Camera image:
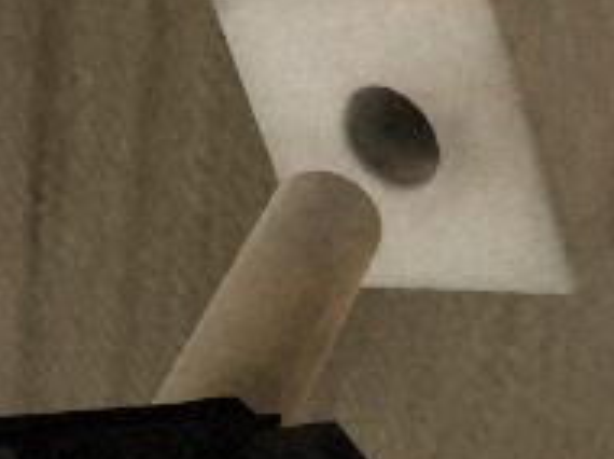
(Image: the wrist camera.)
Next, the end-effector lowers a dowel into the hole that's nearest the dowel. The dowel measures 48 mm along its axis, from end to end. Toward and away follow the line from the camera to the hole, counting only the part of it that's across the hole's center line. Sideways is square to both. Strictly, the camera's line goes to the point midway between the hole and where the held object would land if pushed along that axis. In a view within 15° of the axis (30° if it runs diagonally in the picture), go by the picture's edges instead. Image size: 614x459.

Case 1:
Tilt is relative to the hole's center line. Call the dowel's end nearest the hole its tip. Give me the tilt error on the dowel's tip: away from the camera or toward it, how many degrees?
Away from the camera, 15.4°

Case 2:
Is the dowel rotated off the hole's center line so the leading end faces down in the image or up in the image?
up

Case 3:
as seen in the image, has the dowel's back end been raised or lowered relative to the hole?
it's been lowered.
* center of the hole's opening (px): (388, 139)
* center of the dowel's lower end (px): (327, 217)
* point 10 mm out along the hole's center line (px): (318, 198)
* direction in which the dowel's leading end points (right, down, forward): [0.25, -0.59, 0.77]

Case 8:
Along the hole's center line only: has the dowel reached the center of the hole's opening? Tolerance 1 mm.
no
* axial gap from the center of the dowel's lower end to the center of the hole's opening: 0.0106 m
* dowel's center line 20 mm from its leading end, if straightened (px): (166, 354)
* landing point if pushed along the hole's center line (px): (401, 154)
